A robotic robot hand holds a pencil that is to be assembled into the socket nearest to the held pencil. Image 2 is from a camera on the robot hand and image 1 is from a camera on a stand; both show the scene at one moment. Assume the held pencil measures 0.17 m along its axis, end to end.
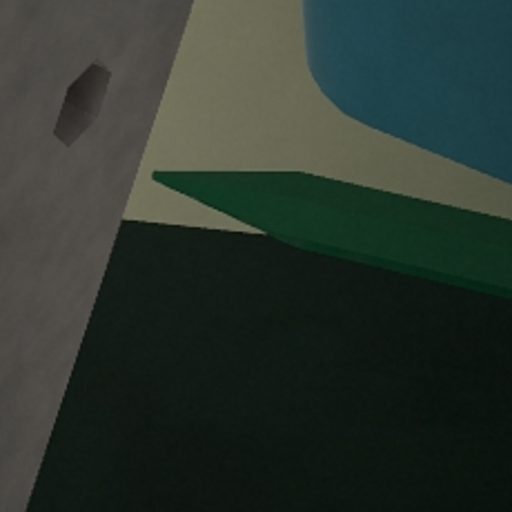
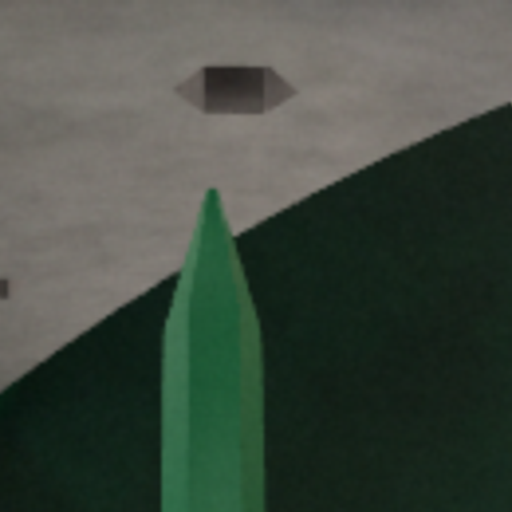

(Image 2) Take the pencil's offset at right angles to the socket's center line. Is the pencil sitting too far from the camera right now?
Yes
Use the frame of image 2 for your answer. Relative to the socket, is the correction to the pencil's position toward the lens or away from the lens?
Toward the lens
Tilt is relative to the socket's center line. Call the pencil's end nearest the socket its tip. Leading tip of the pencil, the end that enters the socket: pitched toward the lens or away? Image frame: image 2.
Away
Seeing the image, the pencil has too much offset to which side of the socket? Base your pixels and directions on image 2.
The left
